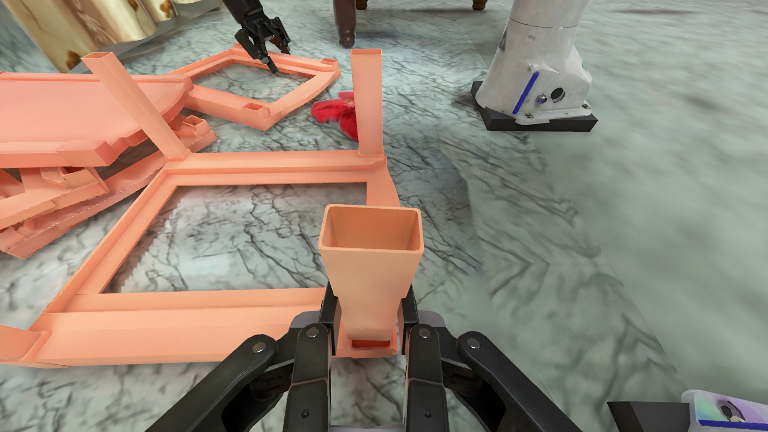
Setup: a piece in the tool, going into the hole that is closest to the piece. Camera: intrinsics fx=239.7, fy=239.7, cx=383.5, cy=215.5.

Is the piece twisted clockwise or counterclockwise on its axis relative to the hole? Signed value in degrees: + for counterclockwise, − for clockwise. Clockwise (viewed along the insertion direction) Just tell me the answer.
-2.7
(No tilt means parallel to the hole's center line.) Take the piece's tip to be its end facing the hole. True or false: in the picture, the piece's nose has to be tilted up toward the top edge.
False
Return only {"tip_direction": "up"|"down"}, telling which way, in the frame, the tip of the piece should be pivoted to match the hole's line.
{"tip_direction": "down"}
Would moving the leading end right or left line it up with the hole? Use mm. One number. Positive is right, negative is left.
+0.3
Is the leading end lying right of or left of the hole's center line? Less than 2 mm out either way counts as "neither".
neither
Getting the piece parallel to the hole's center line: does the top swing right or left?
Left
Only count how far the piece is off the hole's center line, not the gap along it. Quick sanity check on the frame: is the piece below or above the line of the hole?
Above
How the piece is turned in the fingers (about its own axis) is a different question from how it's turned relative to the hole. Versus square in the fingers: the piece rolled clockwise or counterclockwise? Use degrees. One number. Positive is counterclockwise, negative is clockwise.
-1.7
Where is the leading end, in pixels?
(369, 327)
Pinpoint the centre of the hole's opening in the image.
(369, 334)
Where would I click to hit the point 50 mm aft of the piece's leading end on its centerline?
(370, 311)
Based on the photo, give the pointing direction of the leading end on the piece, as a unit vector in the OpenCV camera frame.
[-0.05, 0.60, 0.80]
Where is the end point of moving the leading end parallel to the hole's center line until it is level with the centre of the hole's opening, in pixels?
(369, 328)
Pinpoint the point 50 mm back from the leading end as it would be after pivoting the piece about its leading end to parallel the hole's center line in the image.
(366, 309)
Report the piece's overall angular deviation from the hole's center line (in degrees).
3.5°
